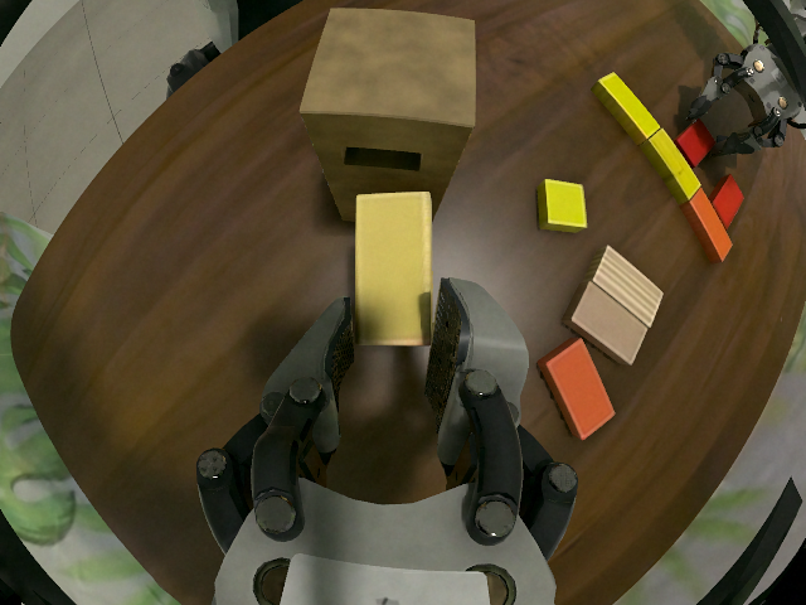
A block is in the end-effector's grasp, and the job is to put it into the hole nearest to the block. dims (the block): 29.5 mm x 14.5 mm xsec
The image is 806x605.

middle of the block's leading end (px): (395, 197)
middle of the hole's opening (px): (381, 158)
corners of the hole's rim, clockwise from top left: (339, 146), (423, 153), (419, 171), (343, 164)
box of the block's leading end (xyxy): [355, 190, 431, 203]
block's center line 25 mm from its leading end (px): (394, 257)
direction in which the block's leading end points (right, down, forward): [0.00, -1.00, -0.01]
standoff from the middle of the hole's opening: 8.8 mm
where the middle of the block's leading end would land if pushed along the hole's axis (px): (397, 178)

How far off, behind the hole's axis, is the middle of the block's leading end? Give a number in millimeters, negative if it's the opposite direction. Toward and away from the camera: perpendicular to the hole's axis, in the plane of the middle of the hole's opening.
16.4

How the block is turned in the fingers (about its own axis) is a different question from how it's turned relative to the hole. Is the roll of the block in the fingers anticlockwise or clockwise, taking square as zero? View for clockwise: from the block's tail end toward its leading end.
anticlockwise

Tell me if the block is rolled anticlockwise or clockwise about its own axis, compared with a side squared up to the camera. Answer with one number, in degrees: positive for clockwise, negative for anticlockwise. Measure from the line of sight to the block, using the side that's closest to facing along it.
-8.8

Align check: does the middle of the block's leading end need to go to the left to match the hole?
yes

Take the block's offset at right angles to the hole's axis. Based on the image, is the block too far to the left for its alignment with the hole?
No

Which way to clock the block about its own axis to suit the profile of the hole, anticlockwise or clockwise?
clockwise

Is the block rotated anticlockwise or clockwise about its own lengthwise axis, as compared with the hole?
anticlockwise

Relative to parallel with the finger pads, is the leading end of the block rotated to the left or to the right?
left

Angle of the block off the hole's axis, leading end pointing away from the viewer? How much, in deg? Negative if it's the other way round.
-4.1

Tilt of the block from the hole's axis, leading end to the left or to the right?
left
